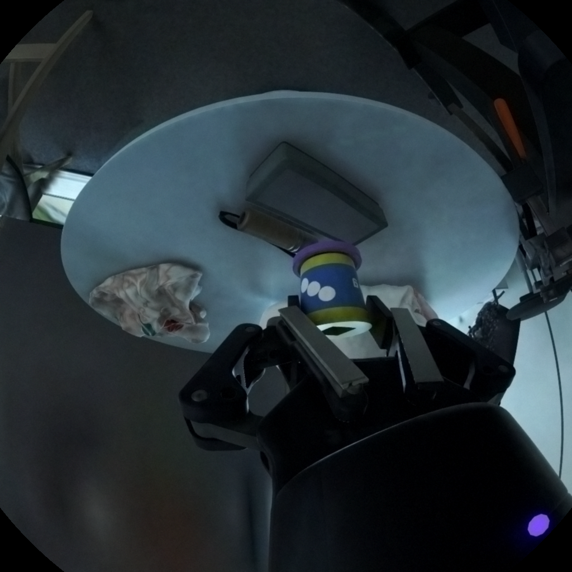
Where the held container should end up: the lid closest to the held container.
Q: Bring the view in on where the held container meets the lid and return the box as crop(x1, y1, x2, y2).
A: crop(260, 190, 410, 340)
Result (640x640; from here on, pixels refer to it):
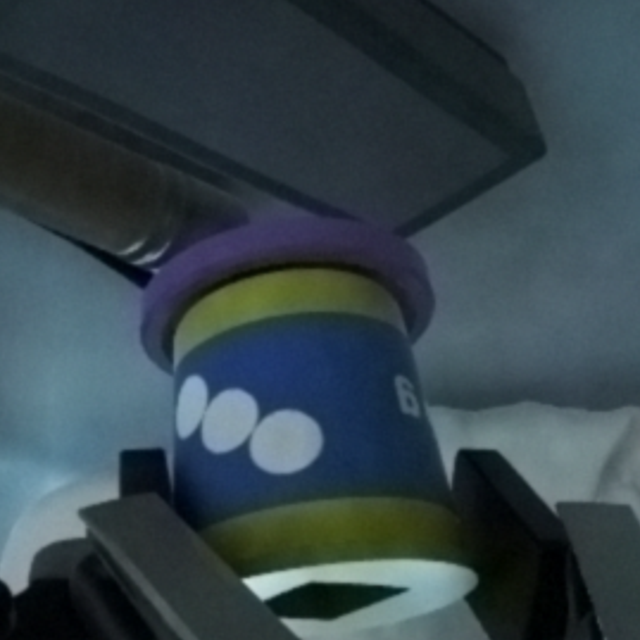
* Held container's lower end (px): [286, 326]
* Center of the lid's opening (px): [288, 331]
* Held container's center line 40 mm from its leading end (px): [316, 558]
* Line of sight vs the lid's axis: 61 degrees
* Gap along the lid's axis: 2.2 mm
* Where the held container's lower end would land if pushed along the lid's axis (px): [285, 315]
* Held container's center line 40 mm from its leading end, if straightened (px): [313, 557]
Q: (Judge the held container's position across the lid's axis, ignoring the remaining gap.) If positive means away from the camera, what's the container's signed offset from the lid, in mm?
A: -5.7 mm
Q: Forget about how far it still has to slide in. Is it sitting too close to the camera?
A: Yes
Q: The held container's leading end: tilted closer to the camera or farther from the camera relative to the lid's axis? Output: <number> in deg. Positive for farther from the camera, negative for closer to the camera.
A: -1
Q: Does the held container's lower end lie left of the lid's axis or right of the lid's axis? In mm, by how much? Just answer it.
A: Left, 0.2 mm
